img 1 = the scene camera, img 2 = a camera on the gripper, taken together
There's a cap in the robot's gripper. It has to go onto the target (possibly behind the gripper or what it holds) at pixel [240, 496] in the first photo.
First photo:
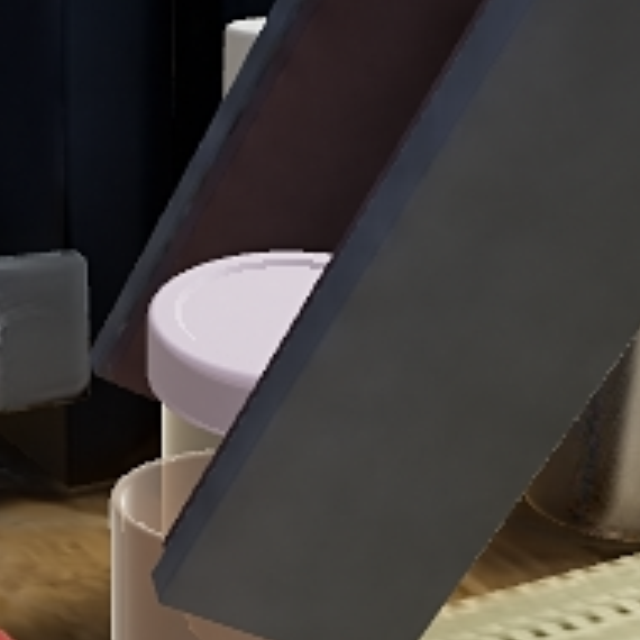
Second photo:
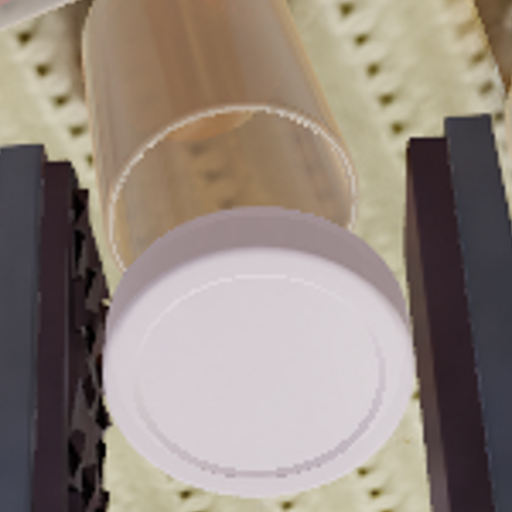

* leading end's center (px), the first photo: (293, 373)
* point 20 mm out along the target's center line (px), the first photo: (245, 259)
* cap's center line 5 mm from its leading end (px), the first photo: (295, 317)
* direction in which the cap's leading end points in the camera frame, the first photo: [-0.01, 0.88, 0.48]
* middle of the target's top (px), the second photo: (233, 215)
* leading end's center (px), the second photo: (257, 334)
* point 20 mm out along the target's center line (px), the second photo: (277, 372)
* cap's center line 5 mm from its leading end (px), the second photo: (258, 375)
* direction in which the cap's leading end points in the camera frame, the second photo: [0.00, -0.48, 0.88]
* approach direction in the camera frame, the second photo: [-0.17, -0.50, 0.85]
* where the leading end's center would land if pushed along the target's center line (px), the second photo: (236, 256)
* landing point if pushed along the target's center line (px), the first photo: (289, 493)
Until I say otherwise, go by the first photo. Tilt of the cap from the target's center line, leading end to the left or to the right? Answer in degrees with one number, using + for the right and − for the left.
0
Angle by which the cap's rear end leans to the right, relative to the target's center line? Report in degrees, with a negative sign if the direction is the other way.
0
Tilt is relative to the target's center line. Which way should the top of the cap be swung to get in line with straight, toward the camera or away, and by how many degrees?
Away from the camera, 10°
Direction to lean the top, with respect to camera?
Away from the camera.
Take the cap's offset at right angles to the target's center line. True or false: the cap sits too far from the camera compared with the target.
True
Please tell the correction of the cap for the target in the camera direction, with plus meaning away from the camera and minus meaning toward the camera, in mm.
-0.9 mm
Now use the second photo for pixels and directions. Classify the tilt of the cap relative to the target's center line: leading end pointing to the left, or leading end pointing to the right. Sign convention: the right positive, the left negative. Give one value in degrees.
9
